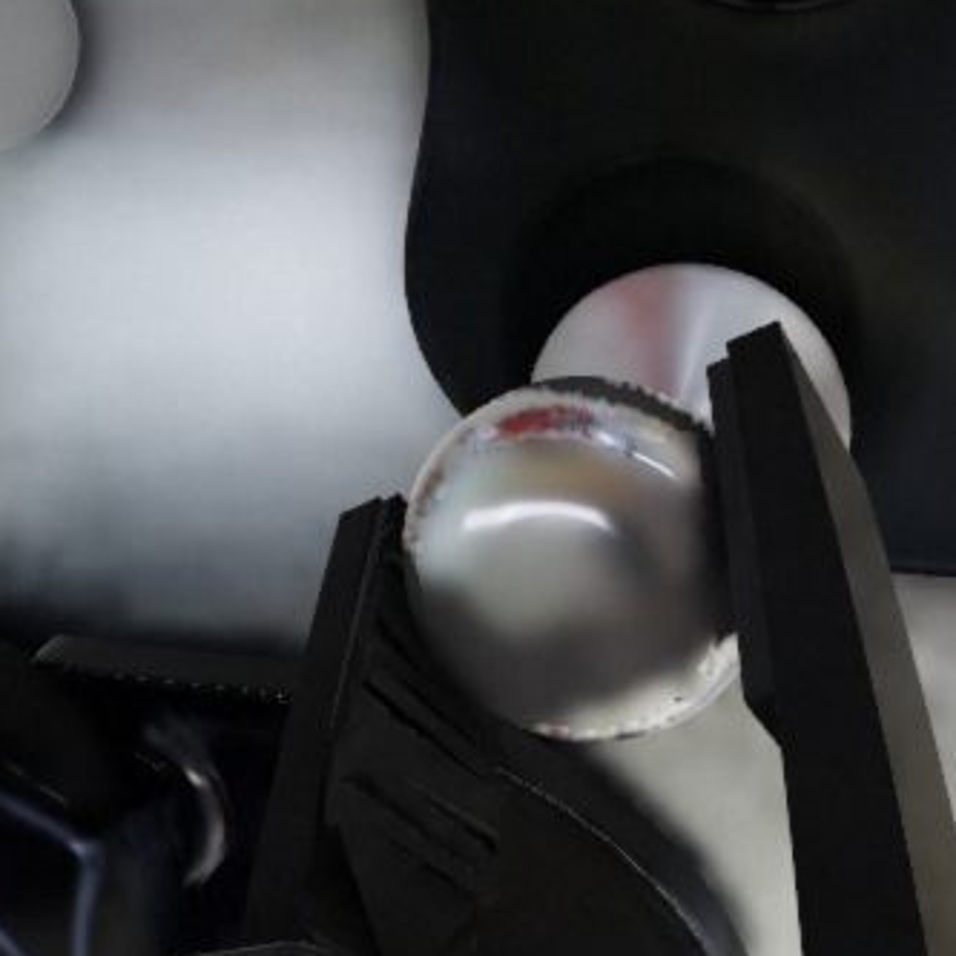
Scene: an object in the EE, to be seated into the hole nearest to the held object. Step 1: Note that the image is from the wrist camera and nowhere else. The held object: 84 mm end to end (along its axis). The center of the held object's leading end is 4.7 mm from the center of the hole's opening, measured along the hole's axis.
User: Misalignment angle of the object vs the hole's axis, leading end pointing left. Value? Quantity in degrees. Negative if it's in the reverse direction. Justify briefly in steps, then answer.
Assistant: Leading end at (688, 424)
50 mm back along its center line: (628, 504)
If it were straight, that would be at (650, 520)
The difference has a component of 22.7 px left
At about 7.34 px/mm, that's 22.7 / 7.34 = 3.1 mm
Its tail end leans asin(3.1 / 50) = 4° that way, so its leading end points right
Answer: -4

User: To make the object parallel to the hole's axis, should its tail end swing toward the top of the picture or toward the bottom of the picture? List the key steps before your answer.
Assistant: Leading end at (688, 424)
50 mm back along its center line: (628, 504)
If it were straight, that would be at (650, 520)
The difference has a component of 14.1 px toward the top of the picture
At about 6.95 px/mm, that's 14.1 / 6.95 = 2.0 mm
Its tail end leans asin(2.0 / 50) = 2° that way, so its leading end points toward the bottom of the picture
Answer: Down

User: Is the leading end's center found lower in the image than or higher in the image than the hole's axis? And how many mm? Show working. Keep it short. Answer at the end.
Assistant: Leading end at (688, 424), hole at (680, 332)
Gap along the axis ≈ 4.7 mm
Pushed straight in, it lands at (691, 418)
Its miss has a component of 85.3 px toward the bottom of the picture
Scale that way ≈ 5.36 px/mm
Offset = 85.3 / 5.36 = 15.9 mm
Answer: 15.9 mm lower

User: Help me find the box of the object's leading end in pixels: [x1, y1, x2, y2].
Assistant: [534, 263, 850, 575]

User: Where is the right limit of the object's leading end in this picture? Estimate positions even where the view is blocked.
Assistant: (850, 438)

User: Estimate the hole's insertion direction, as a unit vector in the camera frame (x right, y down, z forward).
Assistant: [0.21, -0.35, 0.91]

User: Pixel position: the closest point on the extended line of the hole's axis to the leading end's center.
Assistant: (677, 336)
